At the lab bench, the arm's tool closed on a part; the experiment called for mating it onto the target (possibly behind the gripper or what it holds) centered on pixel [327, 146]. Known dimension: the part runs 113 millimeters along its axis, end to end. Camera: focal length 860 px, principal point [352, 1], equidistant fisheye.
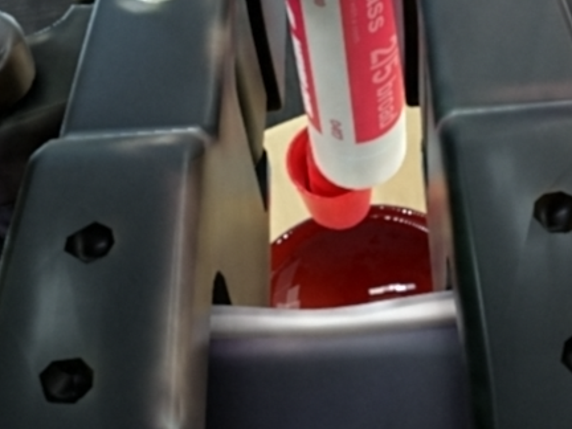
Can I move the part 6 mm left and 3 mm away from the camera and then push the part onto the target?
Not yet. Tilt the part's tail end 4° towards the camera, pivoting on its lower end. Then make that move, and push it straight on.
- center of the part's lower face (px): [359, 150]
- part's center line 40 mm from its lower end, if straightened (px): [343, 38]
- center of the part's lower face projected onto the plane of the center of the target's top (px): [360, 156]
